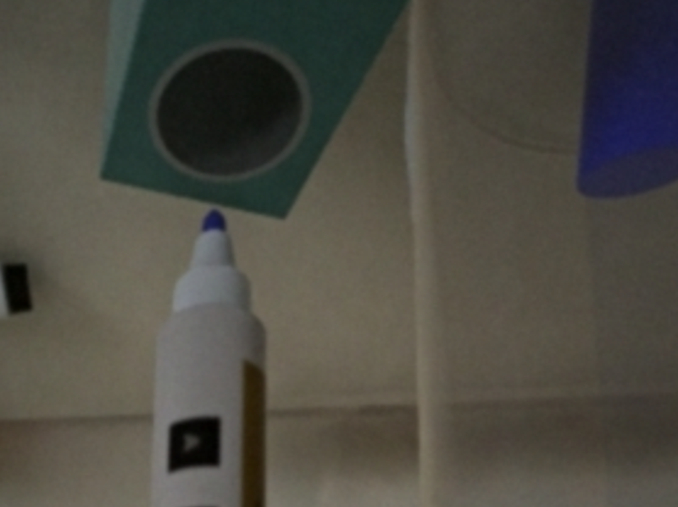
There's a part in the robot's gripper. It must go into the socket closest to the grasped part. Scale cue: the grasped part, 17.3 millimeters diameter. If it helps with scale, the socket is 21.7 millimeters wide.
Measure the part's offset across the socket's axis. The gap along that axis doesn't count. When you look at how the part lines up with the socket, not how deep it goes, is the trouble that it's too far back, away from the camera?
Yes

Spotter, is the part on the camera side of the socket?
No

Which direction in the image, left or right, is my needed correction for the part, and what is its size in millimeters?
Right, 2 mm

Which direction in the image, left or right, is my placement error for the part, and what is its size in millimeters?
Left, 2 mm
